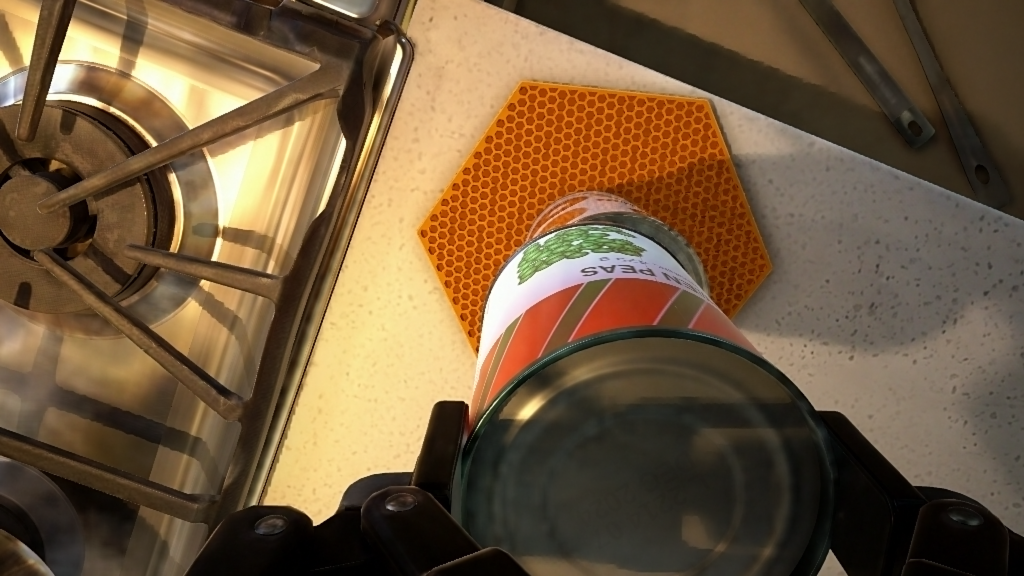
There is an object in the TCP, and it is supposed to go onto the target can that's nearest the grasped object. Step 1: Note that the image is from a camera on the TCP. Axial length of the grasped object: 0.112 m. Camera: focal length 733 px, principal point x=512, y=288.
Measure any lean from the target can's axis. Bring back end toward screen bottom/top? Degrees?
Toward screen top, 4°
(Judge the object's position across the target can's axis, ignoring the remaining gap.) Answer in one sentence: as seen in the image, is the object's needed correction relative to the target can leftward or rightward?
Its needed correction is rightward.
